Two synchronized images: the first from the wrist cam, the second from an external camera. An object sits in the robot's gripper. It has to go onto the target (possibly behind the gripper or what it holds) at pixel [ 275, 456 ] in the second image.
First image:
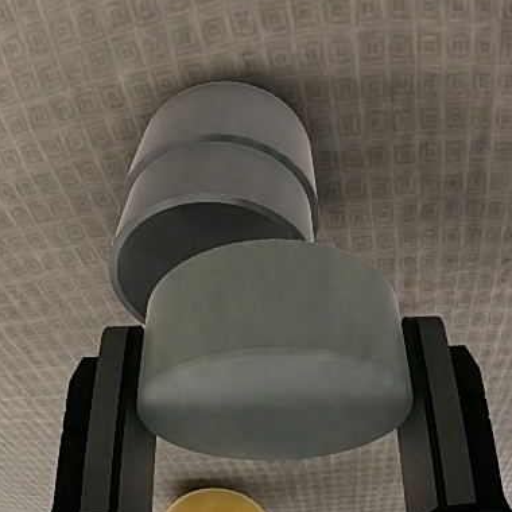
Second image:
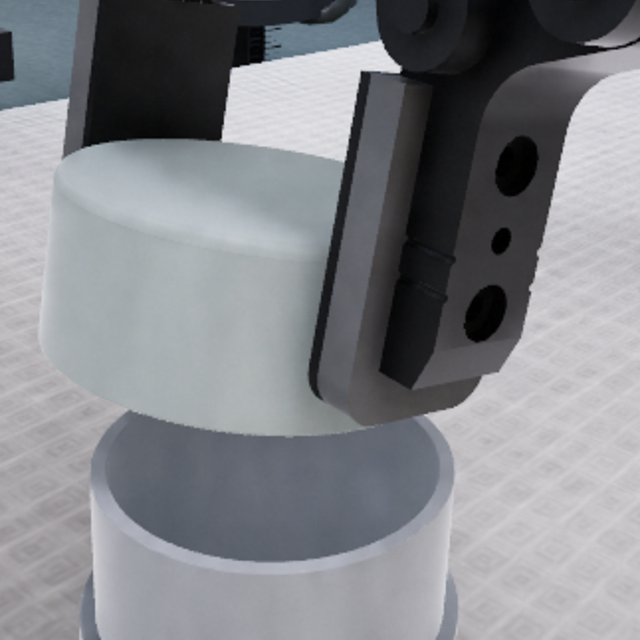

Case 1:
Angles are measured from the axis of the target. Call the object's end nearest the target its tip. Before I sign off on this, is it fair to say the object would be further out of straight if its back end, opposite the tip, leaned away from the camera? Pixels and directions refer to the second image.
Yes
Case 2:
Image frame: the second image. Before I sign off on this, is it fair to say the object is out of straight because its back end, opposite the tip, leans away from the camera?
Yes
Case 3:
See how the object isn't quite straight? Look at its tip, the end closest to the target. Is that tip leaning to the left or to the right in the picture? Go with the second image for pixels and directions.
Left
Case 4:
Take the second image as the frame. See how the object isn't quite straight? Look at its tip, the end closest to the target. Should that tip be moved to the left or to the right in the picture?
Right
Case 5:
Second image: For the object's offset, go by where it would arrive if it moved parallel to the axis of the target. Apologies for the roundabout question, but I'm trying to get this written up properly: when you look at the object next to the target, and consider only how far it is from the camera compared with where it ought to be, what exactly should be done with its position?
Move it closer to the camera
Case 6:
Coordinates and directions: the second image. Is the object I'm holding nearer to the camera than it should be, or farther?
It's farther than it should be.
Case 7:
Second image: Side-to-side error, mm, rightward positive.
-4.5 mm
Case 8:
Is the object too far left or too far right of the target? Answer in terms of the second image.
left
